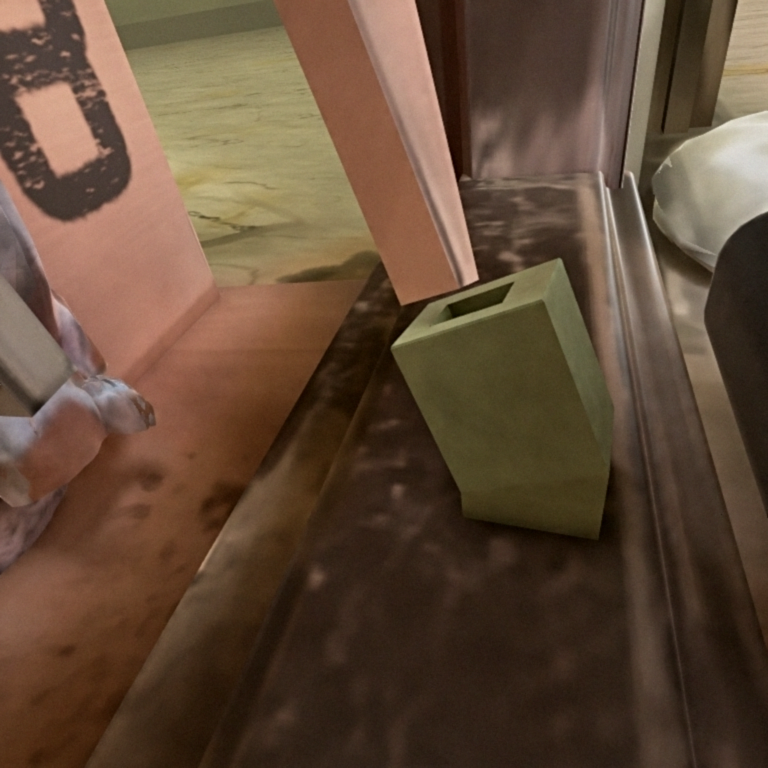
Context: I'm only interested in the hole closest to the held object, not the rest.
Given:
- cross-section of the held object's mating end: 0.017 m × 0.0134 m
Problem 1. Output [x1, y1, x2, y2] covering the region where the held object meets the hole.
[230, 50, 610, 430]
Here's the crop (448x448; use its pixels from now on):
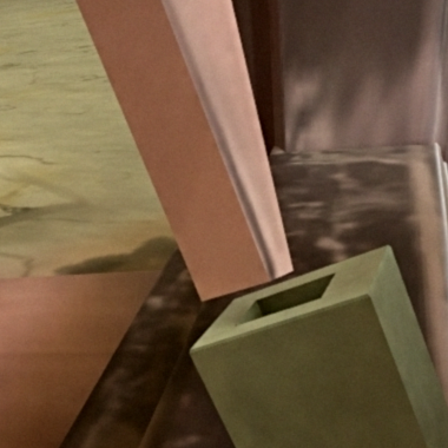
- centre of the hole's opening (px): (285, 299)
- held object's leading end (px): (246, 286)
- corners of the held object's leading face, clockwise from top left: (201, 301), (226, 291), (293, 271), (269, 281)
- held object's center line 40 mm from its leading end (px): (180, 78)
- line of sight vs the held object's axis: 87°
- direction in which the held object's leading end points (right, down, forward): [0.32, 0.93, 0.18]
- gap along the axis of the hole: 5.5 mm
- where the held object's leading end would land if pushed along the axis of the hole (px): (257, 311)
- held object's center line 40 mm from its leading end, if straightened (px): (155, 81)
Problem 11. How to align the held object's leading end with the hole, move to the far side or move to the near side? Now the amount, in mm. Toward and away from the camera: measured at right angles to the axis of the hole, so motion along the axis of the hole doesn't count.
near side, 0.4 mm
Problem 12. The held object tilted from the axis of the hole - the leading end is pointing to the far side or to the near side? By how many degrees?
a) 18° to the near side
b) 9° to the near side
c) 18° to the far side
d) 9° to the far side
b
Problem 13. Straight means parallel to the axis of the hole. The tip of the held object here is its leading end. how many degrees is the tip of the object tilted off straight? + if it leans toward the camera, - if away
+9°
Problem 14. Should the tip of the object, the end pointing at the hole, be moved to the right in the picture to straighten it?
Yes
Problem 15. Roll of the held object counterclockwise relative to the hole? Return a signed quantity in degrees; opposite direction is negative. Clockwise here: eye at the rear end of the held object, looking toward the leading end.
-14
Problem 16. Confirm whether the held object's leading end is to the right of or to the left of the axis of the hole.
left
